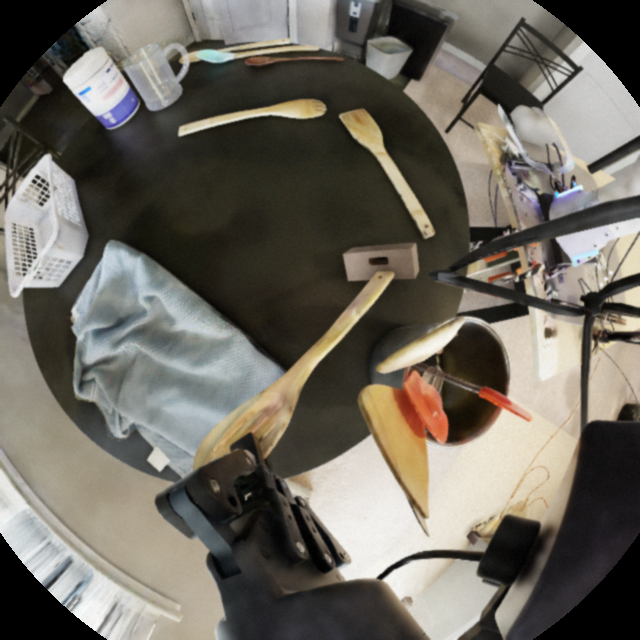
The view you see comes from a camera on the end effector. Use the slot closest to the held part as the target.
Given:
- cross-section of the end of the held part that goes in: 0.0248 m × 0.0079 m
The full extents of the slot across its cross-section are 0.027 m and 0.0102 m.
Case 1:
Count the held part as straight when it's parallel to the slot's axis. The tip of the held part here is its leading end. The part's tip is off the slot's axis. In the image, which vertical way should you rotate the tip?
Down
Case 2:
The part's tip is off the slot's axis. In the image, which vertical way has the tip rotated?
Up
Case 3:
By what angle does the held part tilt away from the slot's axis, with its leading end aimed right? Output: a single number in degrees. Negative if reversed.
8
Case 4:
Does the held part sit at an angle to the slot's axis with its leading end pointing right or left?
right
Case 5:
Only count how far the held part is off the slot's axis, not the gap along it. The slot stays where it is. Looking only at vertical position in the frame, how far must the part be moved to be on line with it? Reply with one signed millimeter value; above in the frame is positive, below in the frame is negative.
+12.9 mm
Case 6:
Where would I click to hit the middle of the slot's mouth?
(378, 261)
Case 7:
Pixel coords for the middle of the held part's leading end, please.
(386, 273)
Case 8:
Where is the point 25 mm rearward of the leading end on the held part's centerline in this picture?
(378, 282)
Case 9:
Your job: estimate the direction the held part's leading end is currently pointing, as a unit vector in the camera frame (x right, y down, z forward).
[0.57, -0.58, 0.58]
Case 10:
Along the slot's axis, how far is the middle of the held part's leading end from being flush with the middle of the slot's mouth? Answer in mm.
Hard to tell from this far: about 0 to 18 mm. A closer look would settle it.
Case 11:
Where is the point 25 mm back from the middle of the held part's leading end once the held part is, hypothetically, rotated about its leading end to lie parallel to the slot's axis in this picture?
(381, 279)
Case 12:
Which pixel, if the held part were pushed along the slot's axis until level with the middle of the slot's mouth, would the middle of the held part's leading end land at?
(387, 272)
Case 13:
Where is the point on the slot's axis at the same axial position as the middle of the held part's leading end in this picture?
(377, 262)
